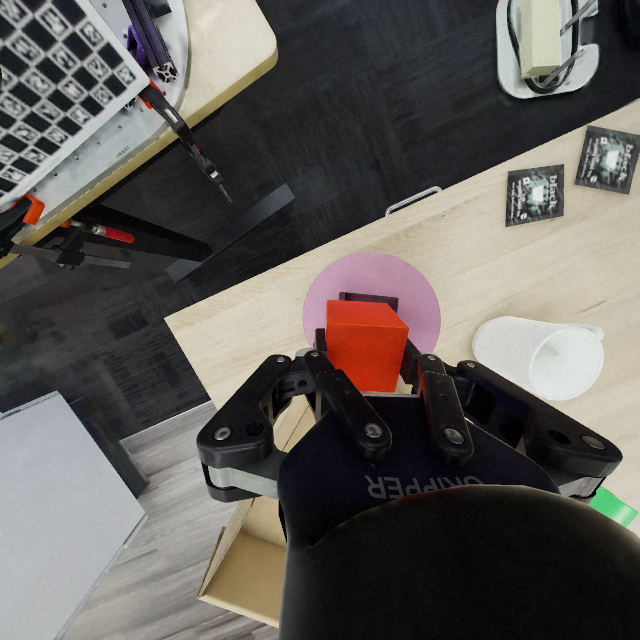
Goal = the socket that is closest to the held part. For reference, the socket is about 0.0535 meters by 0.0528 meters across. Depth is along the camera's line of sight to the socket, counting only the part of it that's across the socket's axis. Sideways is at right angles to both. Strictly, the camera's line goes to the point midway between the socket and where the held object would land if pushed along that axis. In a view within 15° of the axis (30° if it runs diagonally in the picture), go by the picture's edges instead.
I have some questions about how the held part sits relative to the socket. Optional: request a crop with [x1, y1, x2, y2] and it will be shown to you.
[290, 230, 440, 380]
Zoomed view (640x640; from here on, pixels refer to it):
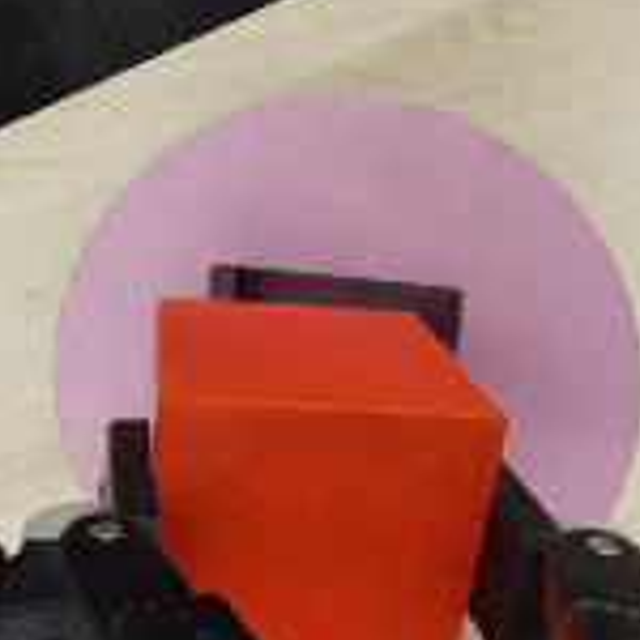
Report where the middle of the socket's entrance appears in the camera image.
[319, 396]
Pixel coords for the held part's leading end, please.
[271, 421]
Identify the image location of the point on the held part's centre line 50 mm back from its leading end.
[307, 550]
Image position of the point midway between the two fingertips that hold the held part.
[286, 467]
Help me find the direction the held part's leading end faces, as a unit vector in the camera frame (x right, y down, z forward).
[0.03, -0.37, 0.93]
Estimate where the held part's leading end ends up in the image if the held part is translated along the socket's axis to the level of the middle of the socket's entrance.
[283, 403]
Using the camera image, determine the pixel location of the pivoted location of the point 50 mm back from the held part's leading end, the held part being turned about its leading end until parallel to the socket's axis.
[214, 505]
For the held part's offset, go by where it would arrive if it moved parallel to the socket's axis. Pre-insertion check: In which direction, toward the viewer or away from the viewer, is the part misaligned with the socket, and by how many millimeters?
Away from the viewer, 5.5 mm
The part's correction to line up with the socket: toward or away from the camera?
Toward
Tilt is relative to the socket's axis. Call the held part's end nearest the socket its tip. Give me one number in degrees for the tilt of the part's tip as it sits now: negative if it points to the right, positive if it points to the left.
+19°
